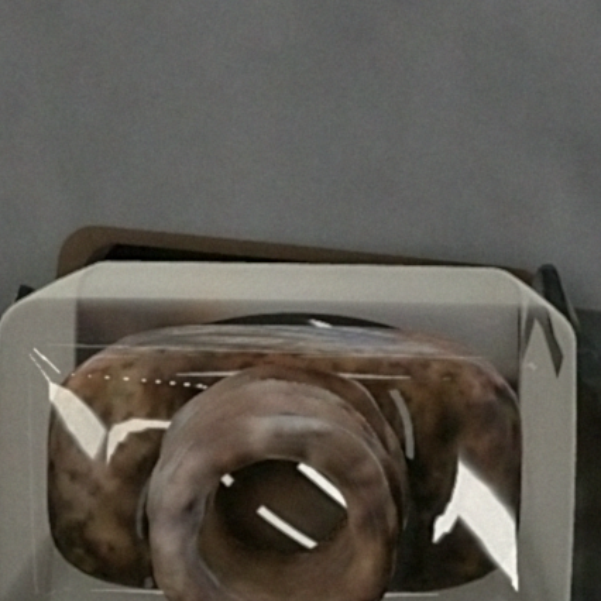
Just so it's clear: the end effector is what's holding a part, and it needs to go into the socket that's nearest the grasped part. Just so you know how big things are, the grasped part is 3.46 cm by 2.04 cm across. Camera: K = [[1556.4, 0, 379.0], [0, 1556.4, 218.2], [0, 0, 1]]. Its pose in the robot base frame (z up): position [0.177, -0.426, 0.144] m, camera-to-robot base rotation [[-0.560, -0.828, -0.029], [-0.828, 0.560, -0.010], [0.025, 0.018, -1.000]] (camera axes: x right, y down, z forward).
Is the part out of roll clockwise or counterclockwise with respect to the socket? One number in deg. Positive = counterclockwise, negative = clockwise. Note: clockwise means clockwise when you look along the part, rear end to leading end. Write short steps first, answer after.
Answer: Across its leading end, its midline runs from x=78, y=388 to x=517, y=394
Matched to the socket, that would run from x=79, y=369 to x=516, y=412
So it's rolled about 5° counterclockwise
Final answer: 5
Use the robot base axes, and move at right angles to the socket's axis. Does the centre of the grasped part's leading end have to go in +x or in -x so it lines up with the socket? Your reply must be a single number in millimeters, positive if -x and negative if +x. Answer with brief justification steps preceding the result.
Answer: Move right ≈ -0.8 mm, along [-0.56, -0.83, 0.00]
Move down in the image ≈ 1.6 mm, along [-0.83, 0.56, 0.00]
x: -0.8 × -0.56 + 1.6 × -0.83 = -0.9 mm
Final answer: 0.9
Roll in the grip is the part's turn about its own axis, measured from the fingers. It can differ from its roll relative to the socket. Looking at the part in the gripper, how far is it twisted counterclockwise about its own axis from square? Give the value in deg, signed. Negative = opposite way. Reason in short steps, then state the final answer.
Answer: Across its leading end, its midline runs from x=78, y=388 to x=517, y=394
Square in the fingers, that would run from x=78, y=397 to x=517, y=385
So it's rolled about 2° clockwise
Final answer: -2
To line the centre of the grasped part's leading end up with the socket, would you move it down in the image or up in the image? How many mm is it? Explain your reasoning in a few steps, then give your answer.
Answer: Leading end at x=298, y=391, socket at x=292, y=397
Gap along the axis ≈ 8.3 mm
Pushed straight in, it lands at x=301, y=378
Its miss has a component of 18.9 px up in the image
Scale that way ≈ 11.96 px/mm
Offset = 18.9 / 11.96 = 1.6 mm
Final answer: 1.6 mm down
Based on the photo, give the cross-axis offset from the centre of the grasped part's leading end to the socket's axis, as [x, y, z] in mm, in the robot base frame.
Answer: [-0.9, 1.5, 0.0]
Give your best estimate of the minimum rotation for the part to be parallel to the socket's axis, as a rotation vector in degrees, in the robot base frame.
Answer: [1, 1, 0]
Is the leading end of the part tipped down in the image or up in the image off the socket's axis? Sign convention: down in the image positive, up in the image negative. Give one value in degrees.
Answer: -2
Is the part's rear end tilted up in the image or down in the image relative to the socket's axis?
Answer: down
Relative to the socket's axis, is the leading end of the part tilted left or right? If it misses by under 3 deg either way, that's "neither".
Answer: neither
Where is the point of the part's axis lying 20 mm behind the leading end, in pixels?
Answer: x=290, y=440
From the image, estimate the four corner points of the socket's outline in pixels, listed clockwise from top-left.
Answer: x=84, y=239, x=526, y=283, x=498, y=554, x=57, y=511
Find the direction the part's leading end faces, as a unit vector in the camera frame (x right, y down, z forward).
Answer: [-0.02, -0.05, 1.00]
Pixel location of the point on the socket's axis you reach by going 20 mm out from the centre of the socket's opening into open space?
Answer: x=283, y=435
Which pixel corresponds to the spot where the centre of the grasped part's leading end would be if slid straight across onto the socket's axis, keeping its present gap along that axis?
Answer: x=289, y=411
